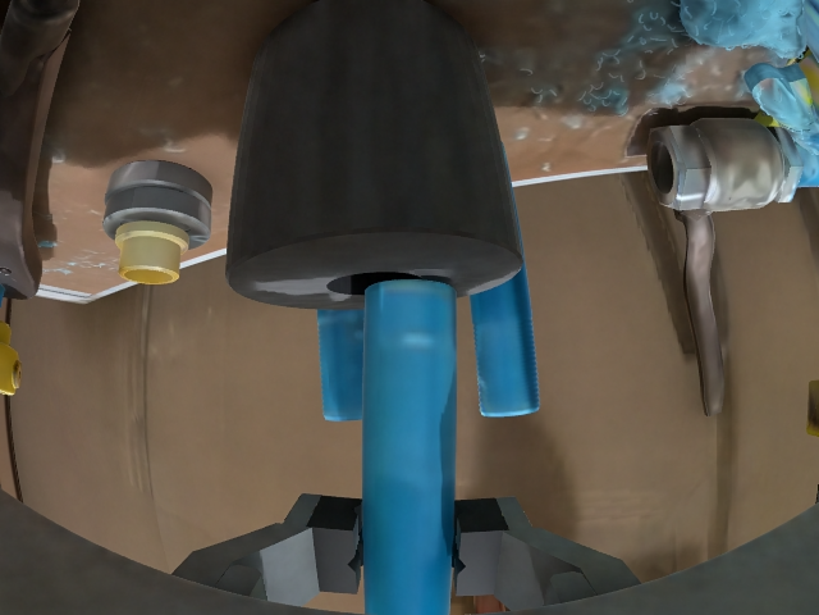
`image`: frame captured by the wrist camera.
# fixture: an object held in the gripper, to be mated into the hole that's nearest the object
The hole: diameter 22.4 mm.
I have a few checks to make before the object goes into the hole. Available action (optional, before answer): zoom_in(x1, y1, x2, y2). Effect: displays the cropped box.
zoom_in(200, 225, 590, 615)
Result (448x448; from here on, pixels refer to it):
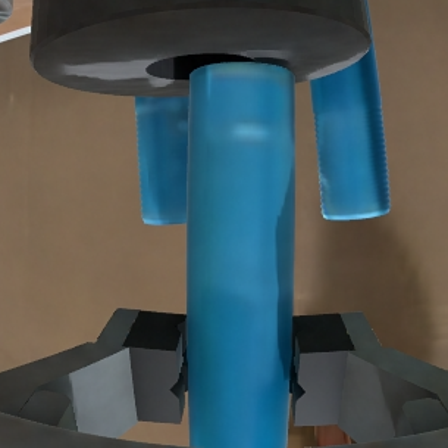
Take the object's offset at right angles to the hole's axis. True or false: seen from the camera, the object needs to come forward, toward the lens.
True
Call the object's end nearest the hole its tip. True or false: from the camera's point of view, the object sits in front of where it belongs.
False
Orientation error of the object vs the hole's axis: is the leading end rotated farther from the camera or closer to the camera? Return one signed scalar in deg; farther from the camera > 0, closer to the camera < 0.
+1
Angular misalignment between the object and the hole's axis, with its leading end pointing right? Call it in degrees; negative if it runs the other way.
+5
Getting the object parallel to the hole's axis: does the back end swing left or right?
right
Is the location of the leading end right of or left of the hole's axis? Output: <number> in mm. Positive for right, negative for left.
+8.2
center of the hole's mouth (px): [201, 68]
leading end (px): [242, 75]
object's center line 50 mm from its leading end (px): [239, 317]
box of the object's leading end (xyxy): [190, 61, 294, 85]
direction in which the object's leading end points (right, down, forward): [0.01, -0.98, 0.19]
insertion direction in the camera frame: [-0.07, -0.98, 0.16]
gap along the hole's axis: 1.4 mm
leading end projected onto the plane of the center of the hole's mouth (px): [241, 68]
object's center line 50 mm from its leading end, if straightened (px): [260, 315]
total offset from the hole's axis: 8.6 mm
